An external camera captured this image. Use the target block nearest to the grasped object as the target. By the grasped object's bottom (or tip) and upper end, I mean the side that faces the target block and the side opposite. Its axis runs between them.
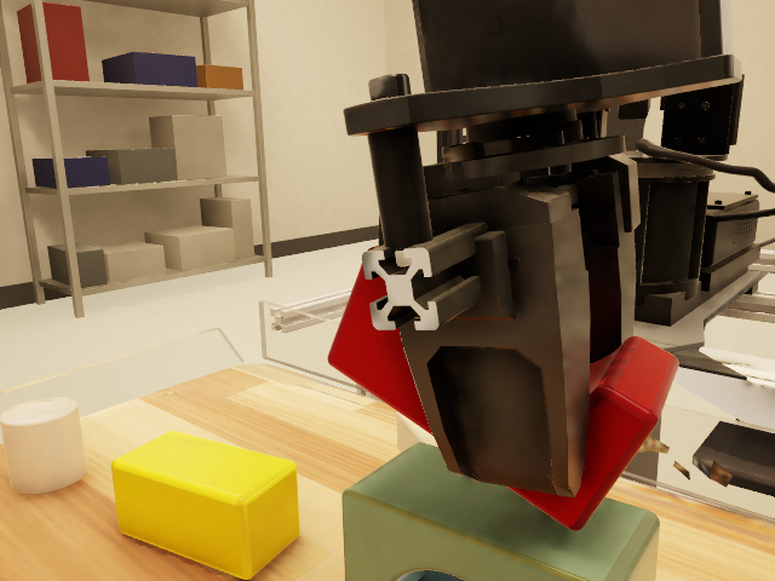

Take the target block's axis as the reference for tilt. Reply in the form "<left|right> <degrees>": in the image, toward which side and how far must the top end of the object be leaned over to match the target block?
left 22
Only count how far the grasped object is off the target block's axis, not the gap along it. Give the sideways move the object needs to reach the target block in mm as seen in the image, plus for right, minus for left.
+5.2 mm
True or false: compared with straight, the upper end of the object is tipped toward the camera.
True
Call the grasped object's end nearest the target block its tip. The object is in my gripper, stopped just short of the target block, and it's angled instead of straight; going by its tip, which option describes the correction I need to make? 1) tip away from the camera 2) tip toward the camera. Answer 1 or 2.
2
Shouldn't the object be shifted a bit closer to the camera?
Yes
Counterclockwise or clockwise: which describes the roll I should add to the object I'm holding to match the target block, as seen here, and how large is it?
Clockwise, 7°.
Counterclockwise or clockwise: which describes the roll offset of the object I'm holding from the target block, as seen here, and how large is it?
Counterclockwise, 7°.
